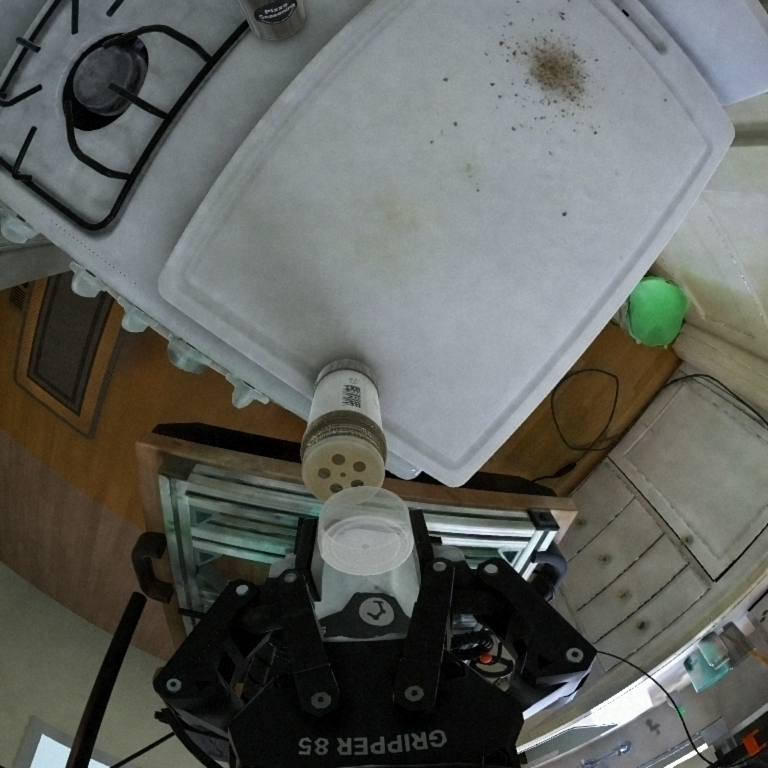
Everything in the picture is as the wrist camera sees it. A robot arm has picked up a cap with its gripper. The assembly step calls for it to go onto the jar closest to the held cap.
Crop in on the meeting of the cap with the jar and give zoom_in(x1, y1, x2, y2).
zoom_in(260, 410, 460, 610)
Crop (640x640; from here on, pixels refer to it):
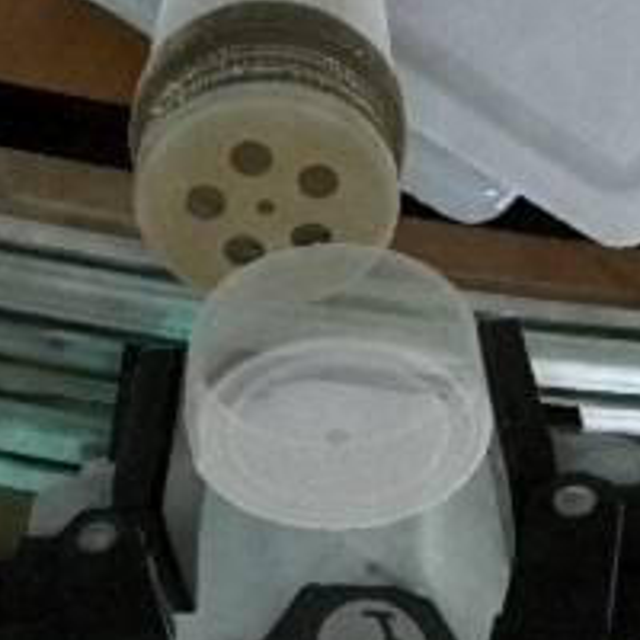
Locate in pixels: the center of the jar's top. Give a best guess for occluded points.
(266, 208)
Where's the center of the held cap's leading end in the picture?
(334, 352)
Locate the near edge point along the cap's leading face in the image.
(333, 242)
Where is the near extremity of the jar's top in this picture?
(262, 92)
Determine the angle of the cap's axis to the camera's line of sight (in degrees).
44.6
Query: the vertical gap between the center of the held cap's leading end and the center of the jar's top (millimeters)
8.0
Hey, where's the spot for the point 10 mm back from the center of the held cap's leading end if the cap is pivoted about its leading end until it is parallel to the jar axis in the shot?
(337, 397)
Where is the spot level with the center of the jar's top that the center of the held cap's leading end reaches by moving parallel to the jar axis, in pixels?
(332, 318)
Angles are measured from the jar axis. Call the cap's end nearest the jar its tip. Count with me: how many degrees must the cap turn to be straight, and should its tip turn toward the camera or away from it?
2.5 degrees, away from the camera.
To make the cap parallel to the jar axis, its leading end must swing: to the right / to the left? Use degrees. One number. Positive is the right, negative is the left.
-0.5
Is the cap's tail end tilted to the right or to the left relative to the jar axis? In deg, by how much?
0.5° left
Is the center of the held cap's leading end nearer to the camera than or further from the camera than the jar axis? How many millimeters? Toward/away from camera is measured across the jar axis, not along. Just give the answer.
21.7 mm further
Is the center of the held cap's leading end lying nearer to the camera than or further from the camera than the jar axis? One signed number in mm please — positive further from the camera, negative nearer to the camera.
21.7
